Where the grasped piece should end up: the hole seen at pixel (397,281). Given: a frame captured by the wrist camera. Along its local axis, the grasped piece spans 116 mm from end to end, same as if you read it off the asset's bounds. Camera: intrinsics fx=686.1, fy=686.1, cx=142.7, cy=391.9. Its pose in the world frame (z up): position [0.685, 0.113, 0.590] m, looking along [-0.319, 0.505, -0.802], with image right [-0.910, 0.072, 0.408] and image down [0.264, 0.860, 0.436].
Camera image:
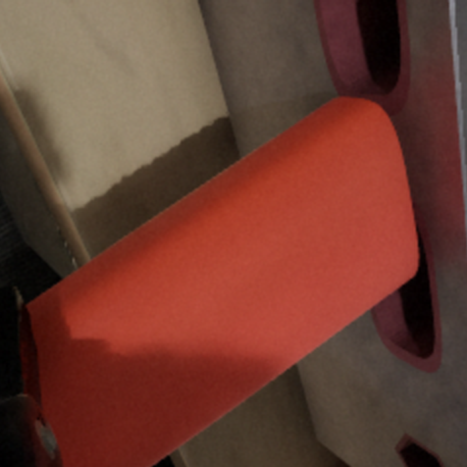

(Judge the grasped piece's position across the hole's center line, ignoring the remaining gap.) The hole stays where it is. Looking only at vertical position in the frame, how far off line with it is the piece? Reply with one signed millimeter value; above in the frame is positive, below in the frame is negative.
+19 mm
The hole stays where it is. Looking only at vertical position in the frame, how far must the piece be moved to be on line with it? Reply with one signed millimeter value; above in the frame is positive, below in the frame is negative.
-19 mm
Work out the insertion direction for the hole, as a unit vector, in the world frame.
[-0.96, -0.30, 0.00]
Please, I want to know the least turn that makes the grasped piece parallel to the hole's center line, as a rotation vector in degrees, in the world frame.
[-1, 3, -3]
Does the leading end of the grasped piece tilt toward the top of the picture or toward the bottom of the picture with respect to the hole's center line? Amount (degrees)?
4° up
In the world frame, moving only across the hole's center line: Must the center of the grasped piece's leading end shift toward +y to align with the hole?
Yes
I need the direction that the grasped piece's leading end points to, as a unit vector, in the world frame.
[-0.94, -0.35, -0.05]
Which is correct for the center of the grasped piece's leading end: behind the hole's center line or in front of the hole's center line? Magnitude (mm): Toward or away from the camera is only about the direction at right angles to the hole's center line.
17 mm in front
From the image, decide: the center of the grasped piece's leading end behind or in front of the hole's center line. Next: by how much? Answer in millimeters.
17 mm in front
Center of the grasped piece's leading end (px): (374, 192)
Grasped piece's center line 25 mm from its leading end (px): (278, 259)
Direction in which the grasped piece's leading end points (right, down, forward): [0.81, -0.57, 0.16]
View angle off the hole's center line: 59°
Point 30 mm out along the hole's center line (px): (289, 347)
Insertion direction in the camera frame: [0.85, -0.51, 0.16]
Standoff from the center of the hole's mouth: 4 mm
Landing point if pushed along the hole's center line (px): (392, 182)
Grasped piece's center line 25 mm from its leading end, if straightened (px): (273, 251)
